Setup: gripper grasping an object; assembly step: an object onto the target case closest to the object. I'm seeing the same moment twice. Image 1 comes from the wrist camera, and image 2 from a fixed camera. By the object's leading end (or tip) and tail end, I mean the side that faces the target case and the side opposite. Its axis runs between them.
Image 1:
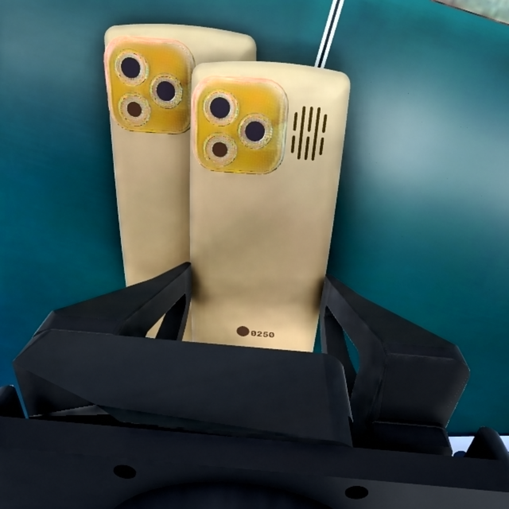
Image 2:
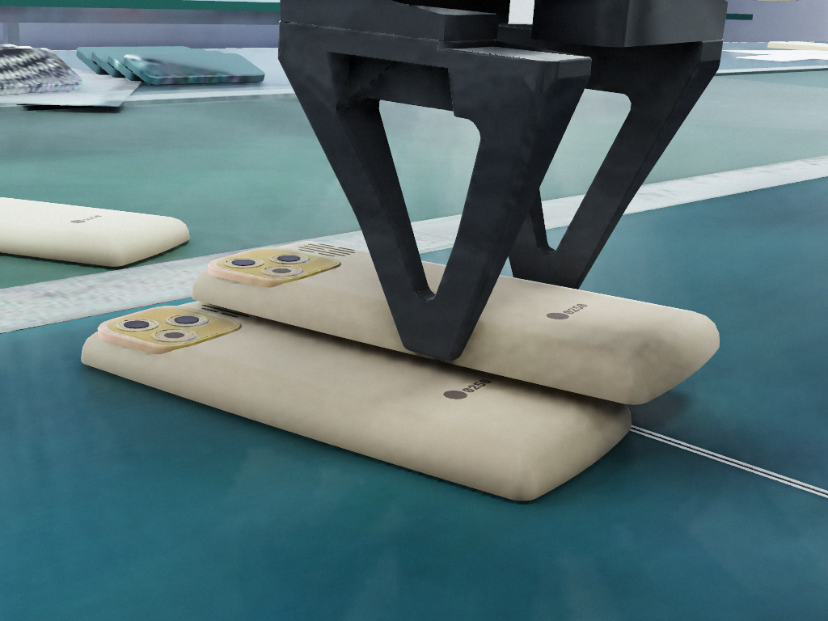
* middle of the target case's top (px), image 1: (179, 218)
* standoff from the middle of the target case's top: 3.4 mm
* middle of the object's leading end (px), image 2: (441, 320)
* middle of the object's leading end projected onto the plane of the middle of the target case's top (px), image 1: (259, 244)
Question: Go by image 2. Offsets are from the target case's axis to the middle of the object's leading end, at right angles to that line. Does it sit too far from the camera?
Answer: Yes.
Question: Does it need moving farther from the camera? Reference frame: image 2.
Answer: No.
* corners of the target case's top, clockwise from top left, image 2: (82, 327), (206, 290), (618, 386), (529, 447)
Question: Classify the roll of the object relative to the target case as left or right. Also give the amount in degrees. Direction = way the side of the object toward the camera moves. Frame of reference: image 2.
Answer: left, 1°
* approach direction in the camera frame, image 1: [0.04, -0.49, 0.87]
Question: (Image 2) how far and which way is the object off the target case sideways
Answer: 25.7 mm right
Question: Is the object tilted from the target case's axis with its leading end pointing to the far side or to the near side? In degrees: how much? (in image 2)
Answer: 0°
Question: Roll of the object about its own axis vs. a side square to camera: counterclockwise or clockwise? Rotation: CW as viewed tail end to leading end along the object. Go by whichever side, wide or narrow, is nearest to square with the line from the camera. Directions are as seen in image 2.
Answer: clockwise
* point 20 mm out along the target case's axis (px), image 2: (340, 276)
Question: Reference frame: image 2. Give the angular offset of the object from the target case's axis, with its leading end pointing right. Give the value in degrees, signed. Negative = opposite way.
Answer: 1
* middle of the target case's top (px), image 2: (338, 355)
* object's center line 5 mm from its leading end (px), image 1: (258, 254)
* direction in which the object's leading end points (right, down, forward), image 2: [-0.03, 0.96, 0.28]
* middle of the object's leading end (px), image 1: (259, 248)
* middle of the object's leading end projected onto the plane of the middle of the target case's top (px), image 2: (440, 333)
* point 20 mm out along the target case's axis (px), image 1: (168, 241)
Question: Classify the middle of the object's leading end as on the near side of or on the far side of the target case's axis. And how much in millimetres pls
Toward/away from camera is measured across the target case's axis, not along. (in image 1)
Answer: far side, 2.4 mm
